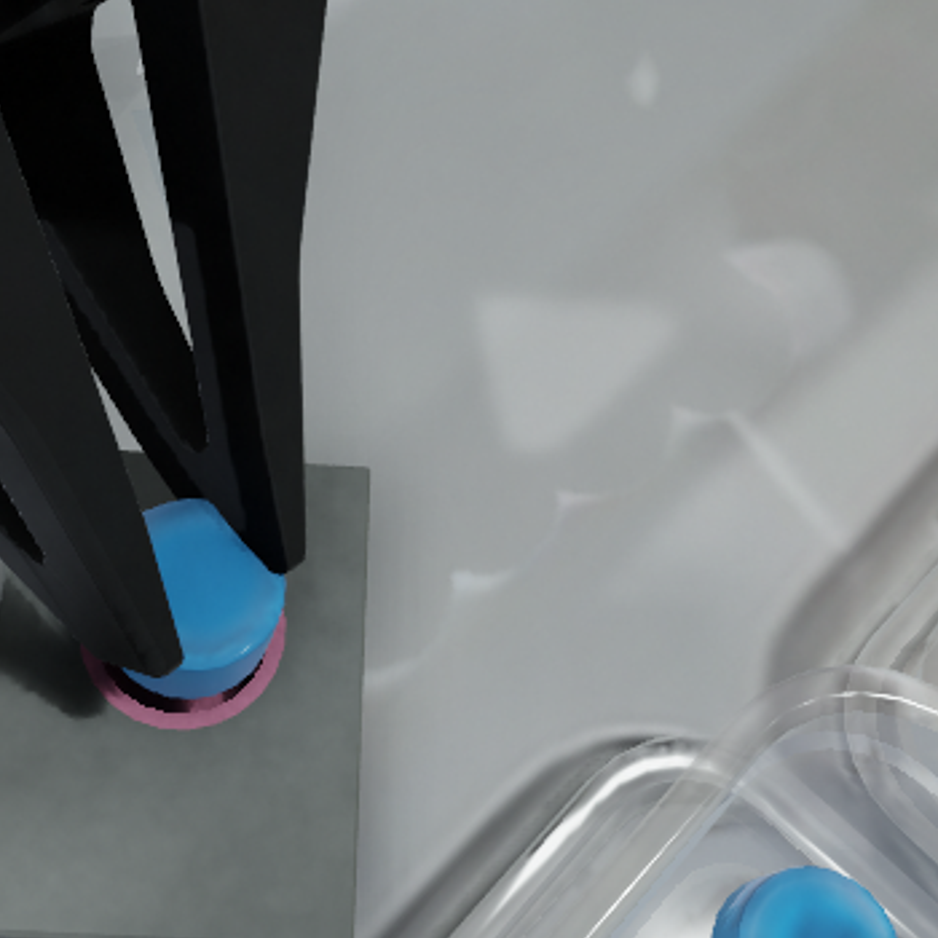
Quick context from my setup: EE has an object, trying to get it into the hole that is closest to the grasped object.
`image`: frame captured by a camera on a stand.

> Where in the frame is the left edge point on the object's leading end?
(101, 626)

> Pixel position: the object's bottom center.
(187, 620)

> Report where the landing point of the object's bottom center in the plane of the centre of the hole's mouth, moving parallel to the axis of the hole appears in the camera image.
(188, 627)

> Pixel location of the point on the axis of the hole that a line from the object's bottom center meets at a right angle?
(182, 621)

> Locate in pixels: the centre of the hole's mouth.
(182, 628)

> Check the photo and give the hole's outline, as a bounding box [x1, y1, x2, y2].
[95, 546, 269, 713]

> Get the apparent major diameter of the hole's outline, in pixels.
175 px

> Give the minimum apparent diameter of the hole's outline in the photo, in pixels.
166 px

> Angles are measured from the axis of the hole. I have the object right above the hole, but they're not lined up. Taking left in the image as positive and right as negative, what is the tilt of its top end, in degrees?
-5.5°

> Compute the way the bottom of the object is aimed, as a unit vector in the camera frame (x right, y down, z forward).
[-0.17, 0.40, 0.90]

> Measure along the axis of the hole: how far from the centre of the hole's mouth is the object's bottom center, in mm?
2.8 mm

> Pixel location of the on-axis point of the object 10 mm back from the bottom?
(193, 586)
